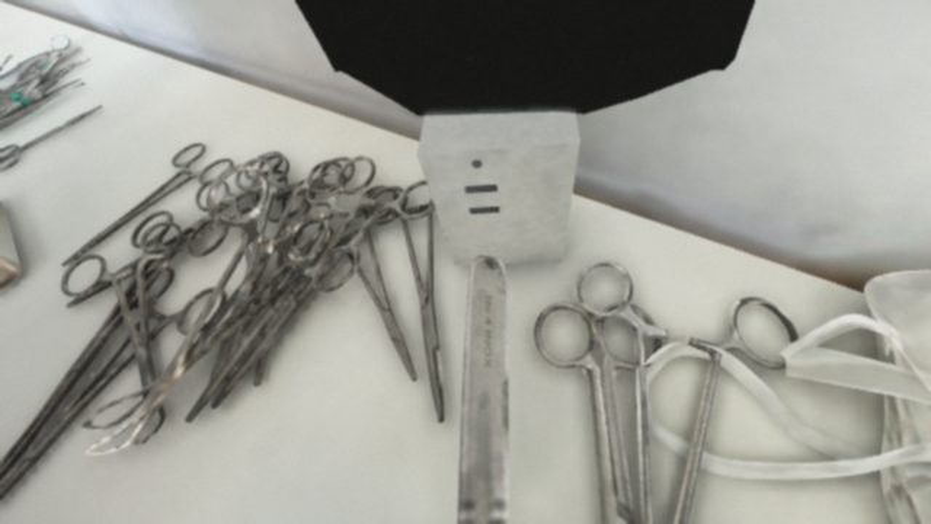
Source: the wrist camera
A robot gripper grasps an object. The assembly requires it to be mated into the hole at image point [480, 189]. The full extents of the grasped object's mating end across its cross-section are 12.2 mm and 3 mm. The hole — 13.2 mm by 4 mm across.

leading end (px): (487,258)
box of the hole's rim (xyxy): [463, 184, 497, 193]
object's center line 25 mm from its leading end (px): (486,325)
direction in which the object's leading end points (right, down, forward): [0.05, -0.80, 0.60]

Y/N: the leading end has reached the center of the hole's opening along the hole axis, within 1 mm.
no
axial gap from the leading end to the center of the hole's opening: 34 mm
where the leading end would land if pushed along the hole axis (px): (490,184)
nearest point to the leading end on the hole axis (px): (476,261)
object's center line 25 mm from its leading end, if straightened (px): (485,328)

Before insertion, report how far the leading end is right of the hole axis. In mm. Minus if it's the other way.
4

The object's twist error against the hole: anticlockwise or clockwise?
The twist error is clockwise.

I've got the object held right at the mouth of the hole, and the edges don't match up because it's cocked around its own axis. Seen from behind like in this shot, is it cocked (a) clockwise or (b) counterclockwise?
a

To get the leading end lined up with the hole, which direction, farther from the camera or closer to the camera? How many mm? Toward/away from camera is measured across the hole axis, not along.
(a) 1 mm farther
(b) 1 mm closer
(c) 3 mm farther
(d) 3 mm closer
c

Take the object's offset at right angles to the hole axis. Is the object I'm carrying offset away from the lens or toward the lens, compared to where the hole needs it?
It's offset toward the lens.

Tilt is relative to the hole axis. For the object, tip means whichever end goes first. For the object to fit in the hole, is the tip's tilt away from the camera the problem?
Yes

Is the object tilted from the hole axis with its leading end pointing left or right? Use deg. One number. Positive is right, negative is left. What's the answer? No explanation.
-1

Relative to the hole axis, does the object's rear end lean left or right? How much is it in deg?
1 deg right
